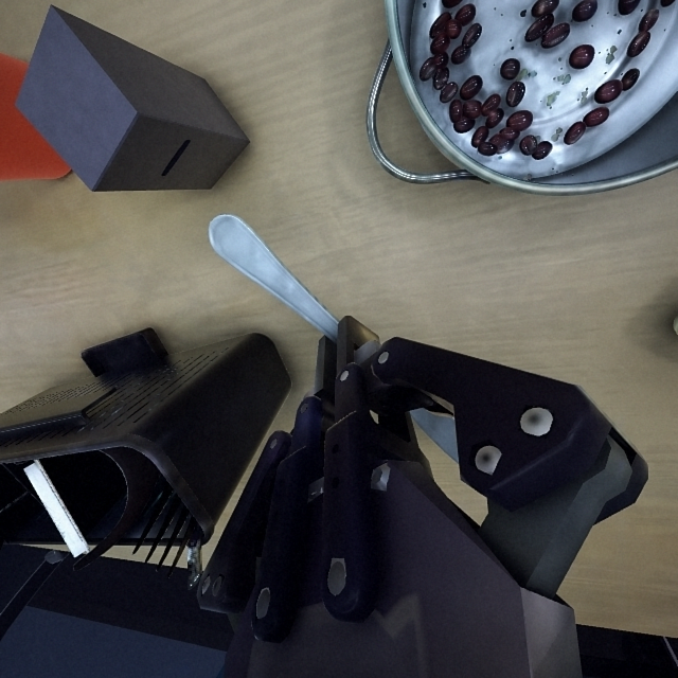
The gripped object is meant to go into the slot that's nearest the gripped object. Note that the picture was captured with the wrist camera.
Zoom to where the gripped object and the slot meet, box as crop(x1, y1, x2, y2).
crop(100, 80, 380, 360)
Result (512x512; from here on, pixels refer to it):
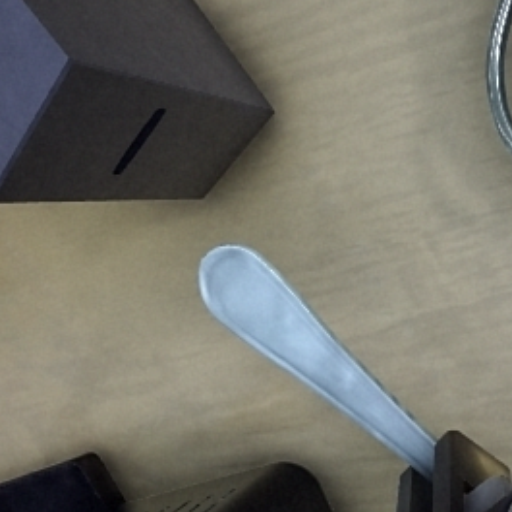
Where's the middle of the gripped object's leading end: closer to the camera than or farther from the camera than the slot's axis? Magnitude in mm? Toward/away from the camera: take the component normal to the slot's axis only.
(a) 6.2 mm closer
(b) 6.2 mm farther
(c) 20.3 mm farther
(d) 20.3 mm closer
a
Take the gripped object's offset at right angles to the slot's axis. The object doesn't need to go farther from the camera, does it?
Yes, it does.
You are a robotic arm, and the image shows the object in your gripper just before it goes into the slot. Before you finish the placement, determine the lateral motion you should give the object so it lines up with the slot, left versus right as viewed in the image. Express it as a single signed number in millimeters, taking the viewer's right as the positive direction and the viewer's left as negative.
+4.8 mm
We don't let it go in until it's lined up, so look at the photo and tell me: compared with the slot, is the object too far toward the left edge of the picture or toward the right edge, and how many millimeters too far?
Toward the left edge, 4.8 mm
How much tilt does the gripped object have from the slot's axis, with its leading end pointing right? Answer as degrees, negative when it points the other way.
-10
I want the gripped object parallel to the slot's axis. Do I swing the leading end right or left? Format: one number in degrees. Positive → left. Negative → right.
-10
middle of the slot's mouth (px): (138, 142)
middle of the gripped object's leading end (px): (204, 258)
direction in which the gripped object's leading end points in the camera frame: [-0.73, -0.65, -0.20]
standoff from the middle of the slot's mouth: 30.1 mm
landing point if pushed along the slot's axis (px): (111, 143)
